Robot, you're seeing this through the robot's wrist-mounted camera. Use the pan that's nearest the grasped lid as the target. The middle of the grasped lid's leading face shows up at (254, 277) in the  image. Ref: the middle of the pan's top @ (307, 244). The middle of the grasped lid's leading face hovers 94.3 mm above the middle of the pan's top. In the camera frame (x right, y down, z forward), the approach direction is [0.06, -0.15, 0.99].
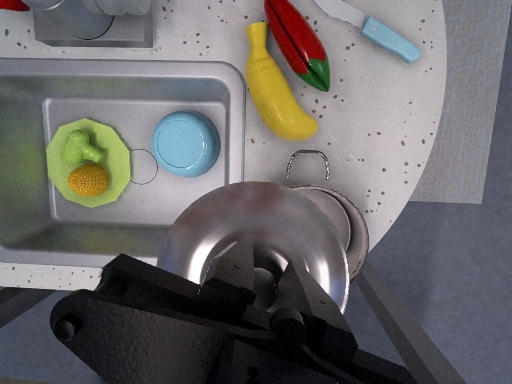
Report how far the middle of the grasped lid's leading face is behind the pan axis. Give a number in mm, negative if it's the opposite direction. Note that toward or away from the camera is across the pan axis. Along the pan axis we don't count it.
-18.7
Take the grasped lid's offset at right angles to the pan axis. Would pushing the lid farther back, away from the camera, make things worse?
No
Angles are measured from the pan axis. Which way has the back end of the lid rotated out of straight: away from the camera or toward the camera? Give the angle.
Toward the camera, 11°
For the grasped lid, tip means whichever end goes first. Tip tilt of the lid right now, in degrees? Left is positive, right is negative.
+8°
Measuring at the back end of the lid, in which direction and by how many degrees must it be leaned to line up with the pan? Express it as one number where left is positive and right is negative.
+8°
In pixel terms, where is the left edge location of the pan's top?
(248, 251)
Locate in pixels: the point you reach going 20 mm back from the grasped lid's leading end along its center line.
(256, 288)
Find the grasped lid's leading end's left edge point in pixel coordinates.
(156, 290)
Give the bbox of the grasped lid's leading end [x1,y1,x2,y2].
[155, 181, 348, 376]
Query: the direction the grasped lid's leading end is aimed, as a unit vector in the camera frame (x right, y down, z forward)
[-0.05, 0.05, 1.00]
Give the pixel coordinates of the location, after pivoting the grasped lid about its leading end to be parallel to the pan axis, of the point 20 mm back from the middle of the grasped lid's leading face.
(251, 297)
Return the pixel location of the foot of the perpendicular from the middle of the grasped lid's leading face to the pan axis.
(328, 305)
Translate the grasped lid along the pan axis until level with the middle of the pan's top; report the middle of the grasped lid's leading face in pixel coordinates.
(261, 227)
